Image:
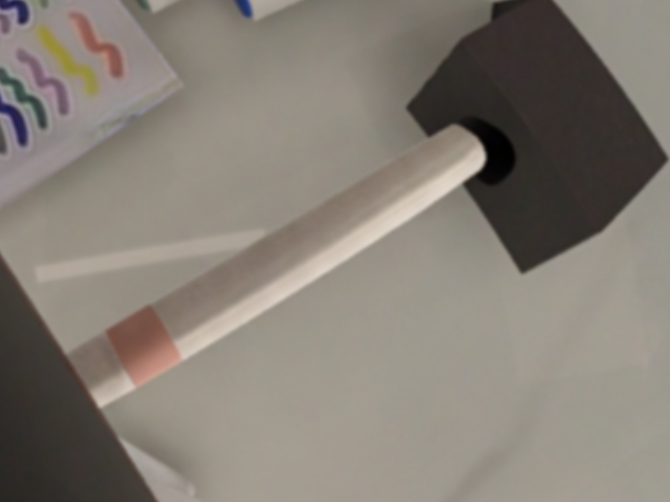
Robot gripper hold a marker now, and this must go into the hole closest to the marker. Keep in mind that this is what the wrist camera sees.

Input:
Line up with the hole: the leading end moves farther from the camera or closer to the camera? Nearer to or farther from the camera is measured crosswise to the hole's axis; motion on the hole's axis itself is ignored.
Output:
Farther
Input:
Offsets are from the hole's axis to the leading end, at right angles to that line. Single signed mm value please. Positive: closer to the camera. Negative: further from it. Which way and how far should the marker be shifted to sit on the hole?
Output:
-7.3
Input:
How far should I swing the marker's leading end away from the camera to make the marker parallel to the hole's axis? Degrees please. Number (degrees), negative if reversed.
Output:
11
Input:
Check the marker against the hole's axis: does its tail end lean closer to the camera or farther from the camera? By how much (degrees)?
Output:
11 degrees farther
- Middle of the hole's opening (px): (485,150)
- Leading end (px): (469,147)
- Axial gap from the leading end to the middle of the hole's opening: 10.9 mm
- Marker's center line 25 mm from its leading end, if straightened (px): (403,193)
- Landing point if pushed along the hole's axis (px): (494,129)
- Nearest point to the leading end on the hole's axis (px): (460,168)
